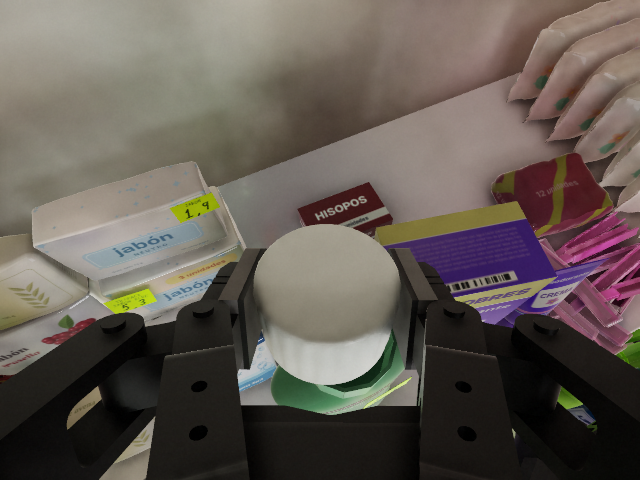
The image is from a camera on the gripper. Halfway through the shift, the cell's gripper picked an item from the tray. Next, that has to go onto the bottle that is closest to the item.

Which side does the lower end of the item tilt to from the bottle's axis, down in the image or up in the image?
down
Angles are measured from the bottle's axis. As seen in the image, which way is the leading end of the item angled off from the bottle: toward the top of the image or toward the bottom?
bottom
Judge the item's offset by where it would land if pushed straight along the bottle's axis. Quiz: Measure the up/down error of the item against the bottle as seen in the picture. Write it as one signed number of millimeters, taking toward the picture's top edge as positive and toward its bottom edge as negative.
+2.7 mm
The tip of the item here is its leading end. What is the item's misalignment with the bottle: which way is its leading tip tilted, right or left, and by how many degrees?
Left, 2 degrees
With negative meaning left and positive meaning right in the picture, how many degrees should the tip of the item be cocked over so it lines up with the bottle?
2°
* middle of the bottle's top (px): [346, 338]
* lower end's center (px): [326, 325]
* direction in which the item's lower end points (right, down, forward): [0.00, 0.59, 0.81]
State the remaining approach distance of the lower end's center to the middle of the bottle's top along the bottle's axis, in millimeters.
Can't tell exactly when looking along the axis: about 4 to 20 mm. A look from the side would help.
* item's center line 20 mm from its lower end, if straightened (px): [324, 308]
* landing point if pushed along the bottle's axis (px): [326, 331]
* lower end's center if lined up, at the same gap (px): [347, 332]
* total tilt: 10°
